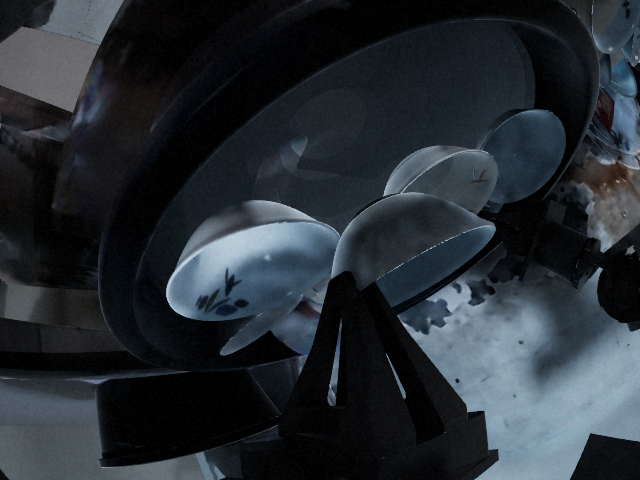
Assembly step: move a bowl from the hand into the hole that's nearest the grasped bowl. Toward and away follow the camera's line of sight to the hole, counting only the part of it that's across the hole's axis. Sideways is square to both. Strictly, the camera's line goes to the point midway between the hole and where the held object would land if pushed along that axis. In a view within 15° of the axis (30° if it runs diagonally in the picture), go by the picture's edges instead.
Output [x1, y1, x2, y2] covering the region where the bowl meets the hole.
[180, 0, 480, 300]
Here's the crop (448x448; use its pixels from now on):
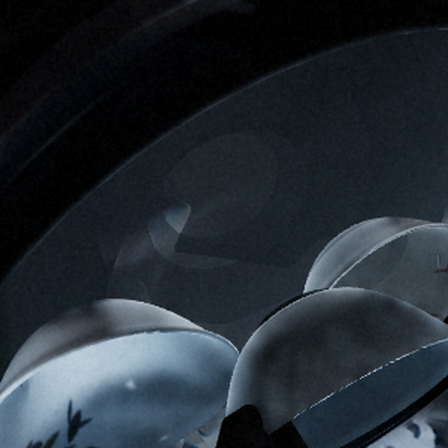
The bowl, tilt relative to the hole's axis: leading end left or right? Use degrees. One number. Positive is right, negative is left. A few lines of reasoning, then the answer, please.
Leading end at (297, 322)
30 mm back along its center line: (331, 382)
If it were straight, that would be at (333, 380)
The difference has a component of 3.1 px left
At about 2.51 px/mm, that's 3.1 / 2.51 = 1.2 mm
Its tail end leans asin(1.2 / 30) = 2° that way, so its leading end points right
Final answer: 2
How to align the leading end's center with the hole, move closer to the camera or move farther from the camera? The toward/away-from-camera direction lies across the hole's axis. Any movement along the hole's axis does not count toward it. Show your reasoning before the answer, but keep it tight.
Leading end at (297, 322), hole at (232, 206)
Gap along the axis ≈ 67.5 mm
Pushed straight in, it lands at (228, 222)
Its miss has a component of 11.1 px farther from the camera
Scale that way ≈ 1.35 px/mm
Offset = 11.1 / 1.35 = 8.2 mm
Final answer: closer
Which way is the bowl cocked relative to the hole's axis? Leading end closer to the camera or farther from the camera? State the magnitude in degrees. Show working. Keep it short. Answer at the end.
Leading end at (297, 322)
30 mm back along its center line: (331, 382)
If it were straight, that would be at (333, 380)
The difference has a component of 0.6 px farther from the camera
At about 0.73 px/mm, that's 0.6 / 0.73 = 0.8 mm
Its tail end leans asin(0.8 / 30) = 2° that way, so its leading end points closer to the camera
Final answer: closer, 2 deg
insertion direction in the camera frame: [-0.40, -0.79, 0.46]
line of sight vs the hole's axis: 47 deg
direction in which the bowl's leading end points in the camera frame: [-0.38, -0.82, 0.43]
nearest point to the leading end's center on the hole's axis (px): (304, 306)
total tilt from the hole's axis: 3 deg
